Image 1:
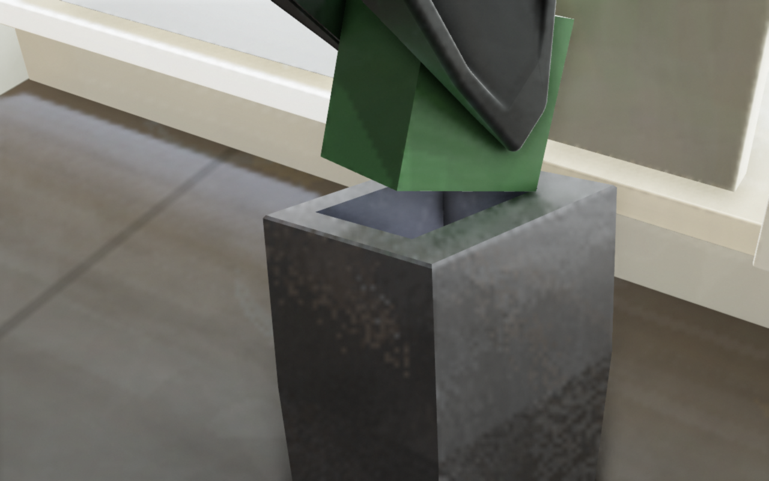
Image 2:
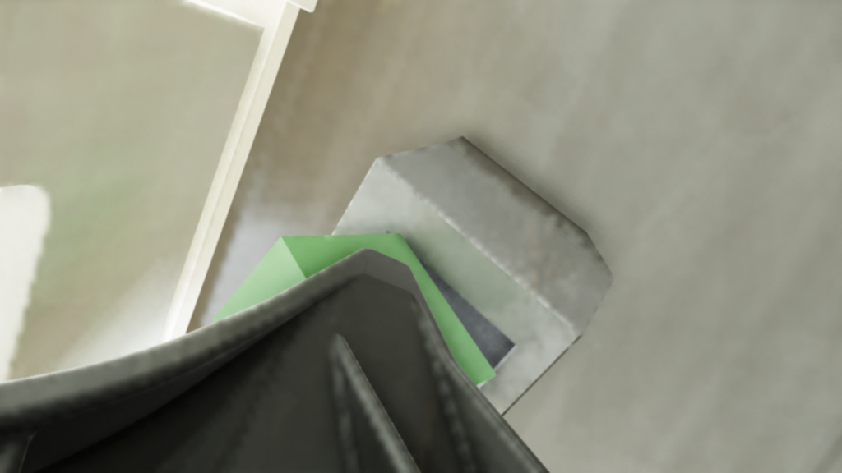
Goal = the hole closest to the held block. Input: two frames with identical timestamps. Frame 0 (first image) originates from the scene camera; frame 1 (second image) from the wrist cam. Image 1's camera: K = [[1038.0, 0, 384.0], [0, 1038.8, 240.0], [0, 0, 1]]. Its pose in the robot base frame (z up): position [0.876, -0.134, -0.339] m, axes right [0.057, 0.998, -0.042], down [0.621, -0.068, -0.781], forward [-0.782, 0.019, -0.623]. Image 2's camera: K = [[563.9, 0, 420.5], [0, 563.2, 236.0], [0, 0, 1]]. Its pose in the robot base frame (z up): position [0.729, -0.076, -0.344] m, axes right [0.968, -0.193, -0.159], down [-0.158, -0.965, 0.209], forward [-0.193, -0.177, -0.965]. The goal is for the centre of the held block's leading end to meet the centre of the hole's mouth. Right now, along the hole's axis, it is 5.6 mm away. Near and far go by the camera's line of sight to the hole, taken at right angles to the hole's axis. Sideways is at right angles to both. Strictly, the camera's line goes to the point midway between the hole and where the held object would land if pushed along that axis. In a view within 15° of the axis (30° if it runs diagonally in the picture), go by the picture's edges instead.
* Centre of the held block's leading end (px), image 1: (429, 174)
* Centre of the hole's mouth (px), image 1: (428, 199)
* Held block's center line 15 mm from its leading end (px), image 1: (443, 103)
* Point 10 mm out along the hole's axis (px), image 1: (426, 154)
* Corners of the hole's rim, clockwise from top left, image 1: (315, 212), (441, 168), (537, 188), (412, 239)
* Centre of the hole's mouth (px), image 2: (420, 325)
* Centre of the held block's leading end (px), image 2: (409, 333)
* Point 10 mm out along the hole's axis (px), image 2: (399, 342)
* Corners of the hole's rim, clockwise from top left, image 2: (387, 230), (518, 346), (452, 418), (337, 307)
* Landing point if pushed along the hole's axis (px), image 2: (420, 324)
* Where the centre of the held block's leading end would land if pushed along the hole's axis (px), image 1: (430, 200)

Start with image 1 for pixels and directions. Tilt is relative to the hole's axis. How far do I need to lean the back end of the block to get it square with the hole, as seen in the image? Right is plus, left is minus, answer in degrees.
-13°

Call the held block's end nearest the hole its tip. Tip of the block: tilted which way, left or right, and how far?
13° to the left

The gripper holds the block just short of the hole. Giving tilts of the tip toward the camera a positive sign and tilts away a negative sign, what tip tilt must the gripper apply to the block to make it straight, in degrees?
-5°

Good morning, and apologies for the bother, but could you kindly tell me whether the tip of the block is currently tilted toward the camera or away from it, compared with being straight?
Toward

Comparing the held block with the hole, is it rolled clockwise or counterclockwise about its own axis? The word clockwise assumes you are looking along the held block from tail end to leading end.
Clockwise

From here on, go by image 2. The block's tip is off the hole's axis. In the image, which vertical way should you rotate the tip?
Up

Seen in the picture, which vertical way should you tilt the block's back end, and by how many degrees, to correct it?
Down, 13°
